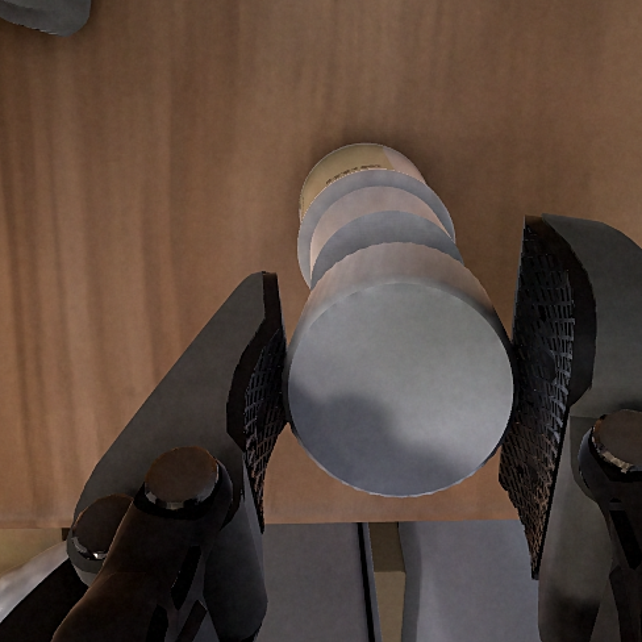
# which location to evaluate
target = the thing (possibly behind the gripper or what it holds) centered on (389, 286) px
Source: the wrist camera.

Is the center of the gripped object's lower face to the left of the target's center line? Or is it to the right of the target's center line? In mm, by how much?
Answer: 1.2 mm left

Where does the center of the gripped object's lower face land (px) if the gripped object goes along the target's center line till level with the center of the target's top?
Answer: (388, 304)

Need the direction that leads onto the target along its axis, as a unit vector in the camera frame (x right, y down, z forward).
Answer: [-0.10, -0.27, 0.96]

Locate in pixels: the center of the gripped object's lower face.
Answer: (398, 339)

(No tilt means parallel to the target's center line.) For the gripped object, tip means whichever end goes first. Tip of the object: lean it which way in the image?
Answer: Left

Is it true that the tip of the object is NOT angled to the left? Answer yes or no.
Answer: yes

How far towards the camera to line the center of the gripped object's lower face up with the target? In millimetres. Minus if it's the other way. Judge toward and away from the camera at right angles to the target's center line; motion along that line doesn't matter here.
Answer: 3.8

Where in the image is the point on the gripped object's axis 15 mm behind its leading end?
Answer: (399, 370)

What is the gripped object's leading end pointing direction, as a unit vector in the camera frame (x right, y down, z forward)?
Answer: [0.01, -0.18, 0.98]

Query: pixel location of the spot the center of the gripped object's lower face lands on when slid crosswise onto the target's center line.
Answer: (399, 319)

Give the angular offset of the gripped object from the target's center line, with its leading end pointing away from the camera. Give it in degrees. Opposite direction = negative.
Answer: 6.9

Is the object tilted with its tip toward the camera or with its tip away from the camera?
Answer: It's tilted 6.9° with its tip away from the camera.

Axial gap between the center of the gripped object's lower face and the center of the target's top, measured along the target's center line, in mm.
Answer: 17.0 mm

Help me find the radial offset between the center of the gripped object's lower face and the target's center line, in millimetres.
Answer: 4.0
